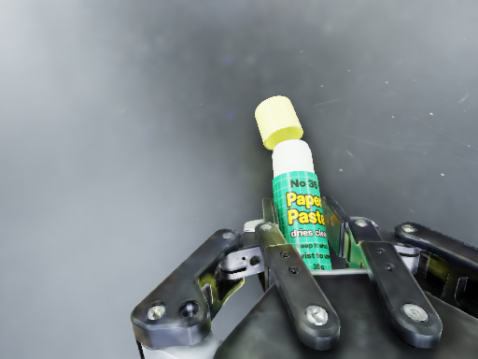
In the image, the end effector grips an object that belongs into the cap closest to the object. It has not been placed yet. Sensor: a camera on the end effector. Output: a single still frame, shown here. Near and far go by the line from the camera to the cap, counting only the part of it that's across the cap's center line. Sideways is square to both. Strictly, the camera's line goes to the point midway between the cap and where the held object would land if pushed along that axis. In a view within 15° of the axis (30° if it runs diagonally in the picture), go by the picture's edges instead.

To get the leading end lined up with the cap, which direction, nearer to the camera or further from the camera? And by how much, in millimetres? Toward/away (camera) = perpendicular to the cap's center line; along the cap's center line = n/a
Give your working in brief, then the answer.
Leading end at (290, 148), cap at (283, 138)
Gap along the axis ≈ 12.0 mm
Pushed straight in, it lands at (285, 134)
Its miss has a component of 2.9 px nearer to the camera
Scale that way ≈ 0.7 px/mm
Offset = 2.9 / 0.7 = 4.1 mm
Answer: Further, 4.1 mm
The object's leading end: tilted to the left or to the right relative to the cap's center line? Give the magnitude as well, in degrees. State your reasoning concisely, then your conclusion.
Leading end at (290, 148)
50 mm back along its center line: (298, 216)
If it were straight, that would be at (314, 213)
The difference has a component of 16.2 px to the left
At about 1.61 px/mm, that's 16.2 / 1.61 = 10.1 mm
Its back end leans asin(10.1 / 50) = 12° that way, so its leading end points to the right
Answer: Right, 12°
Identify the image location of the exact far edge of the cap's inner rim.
(286, 147)
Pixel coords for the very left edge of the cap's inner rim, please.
(266, 145)
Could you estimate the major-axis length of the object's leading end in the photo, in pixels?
35 px
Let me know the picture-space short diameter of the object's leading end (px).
17 px
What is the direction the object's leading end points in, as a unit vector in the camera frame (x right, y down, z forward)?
[-0.02, -0.92, 0.39]
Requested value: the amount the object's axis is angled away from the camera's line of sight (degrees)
61°
